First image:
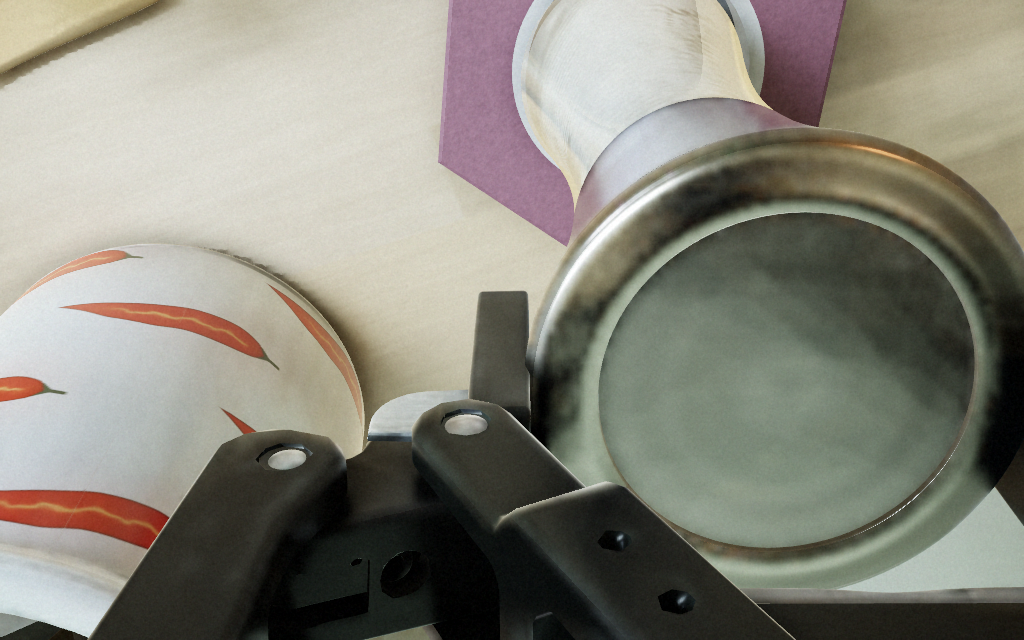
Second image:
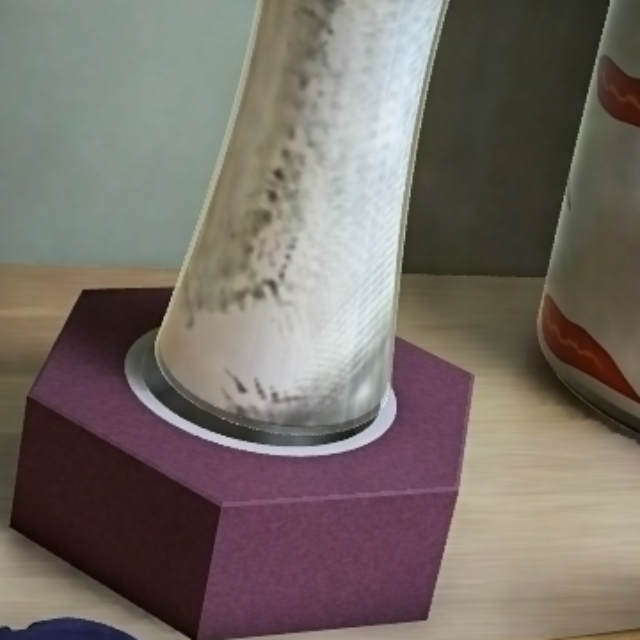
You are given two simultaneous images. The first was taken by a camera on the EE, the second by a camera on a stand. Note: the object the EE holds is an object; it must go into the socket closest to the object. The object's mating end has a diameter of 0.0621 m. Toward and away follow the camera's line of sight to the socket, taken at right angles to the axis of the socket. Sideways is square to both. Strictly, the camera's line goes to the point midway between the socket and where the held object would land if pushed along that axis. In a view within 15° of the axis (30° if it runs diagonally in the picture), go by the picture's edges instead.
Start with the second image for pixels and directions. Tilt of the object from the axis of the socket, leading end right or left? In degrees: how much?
left, 1°
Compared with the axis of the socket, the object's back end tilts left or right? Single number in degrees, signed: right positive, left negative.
+1
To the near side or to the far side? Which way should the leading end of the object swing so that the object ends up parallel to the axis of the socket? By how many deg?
near side, 3°
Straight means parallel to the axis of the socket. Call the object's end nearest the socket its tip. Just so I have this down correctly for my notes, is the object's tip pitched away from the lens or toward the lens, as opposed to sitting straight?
Away
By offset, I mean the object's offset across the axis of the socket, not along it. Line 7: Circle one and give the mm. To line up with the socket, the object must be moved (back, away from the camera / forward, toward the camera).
Forward, toward the camera, 1.2 mm
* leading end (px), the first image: [631, 80]
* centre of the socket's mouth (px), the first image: [638, 72]
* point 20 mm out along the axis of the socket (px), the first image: [647, 92]
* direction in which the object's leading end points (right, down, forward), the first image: [0.00, -0.40, 0.92]
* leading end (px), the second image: [272, 369]
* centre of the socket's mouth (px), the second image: [261, 382]
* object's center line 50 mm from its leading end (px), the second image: [309, 198]
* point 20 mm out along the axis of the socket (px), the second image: [274, 314]
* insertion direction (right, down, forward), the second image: [-0.17, 0.86, 0.47]
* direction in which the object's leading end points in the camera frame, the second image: [-0.19, 0.83, 0.52]
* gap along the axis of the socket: 0.39 cm
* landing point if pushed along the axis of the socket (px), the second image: [270, 382]
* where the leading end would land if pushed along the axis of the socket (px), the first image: [630, 76]
